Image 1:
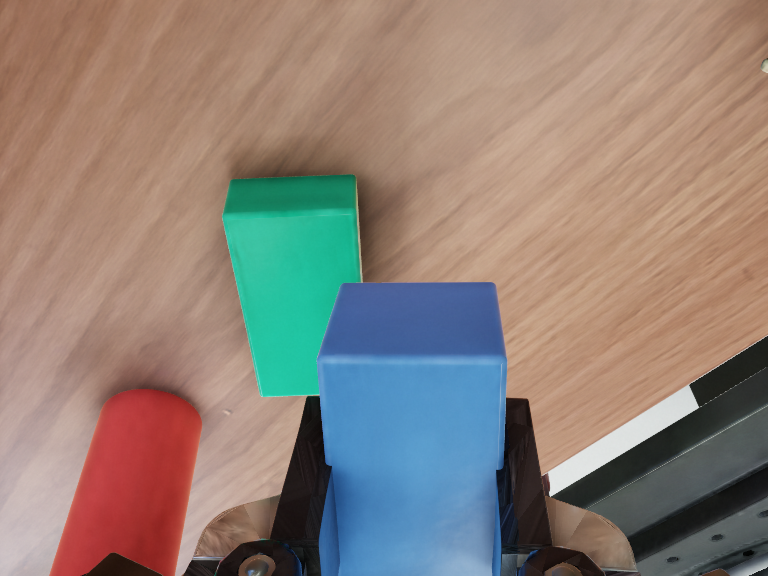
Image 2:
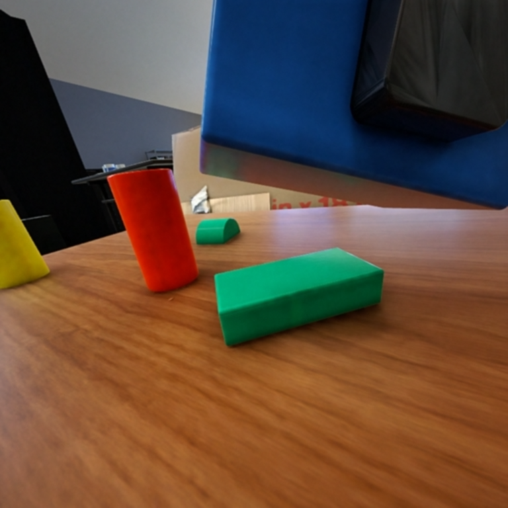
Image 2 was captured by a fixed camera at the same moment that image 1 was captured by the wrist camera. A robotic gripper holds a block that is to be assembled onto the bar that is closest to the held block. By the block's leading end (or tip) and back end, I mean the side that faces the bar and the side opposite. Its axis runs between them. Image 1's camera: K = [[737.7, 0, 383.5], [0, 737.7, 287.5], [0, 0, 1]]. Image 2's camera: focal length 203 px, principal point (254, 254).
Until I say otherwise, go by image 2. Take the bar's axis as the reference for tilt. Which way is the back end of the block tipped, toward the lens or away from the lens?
Away from the lens
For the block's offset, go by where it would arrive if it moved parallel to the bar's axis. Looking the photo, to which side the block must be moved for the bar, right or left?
Left
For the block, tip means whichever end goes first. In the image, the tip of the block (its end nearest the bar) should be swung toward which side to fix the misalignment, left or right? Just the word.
right
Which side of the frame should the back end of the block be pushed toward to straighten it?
Left
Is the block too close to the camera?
Yes.
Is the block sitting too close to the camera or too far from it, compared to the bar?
Too close
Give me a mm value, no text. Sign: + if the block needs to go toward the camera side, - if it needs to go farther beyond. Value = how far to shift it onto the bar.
-22.2
